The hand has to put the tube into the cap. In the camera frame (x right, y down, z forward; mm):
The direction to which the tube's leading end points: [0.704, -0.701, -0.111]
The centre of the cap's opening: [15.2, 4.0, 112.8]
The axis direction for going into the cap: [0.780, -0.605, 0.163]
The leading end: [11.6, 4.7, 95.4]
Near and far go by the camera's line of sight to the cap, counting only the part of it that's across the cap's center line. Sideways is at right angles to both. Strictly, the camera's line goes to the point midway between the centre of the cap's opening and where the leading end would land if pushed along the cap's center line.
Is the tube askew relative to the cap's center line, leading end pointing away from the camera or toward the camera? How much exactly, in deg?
16.5 deg toward
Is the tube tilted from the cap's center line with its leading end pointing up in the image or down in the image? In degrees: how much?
5.2 deg up
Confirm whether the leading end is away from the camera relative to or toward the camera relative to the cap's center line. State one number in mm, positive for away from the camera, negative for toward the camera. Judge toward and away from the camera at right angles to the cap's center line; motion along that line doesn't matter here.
-16.8
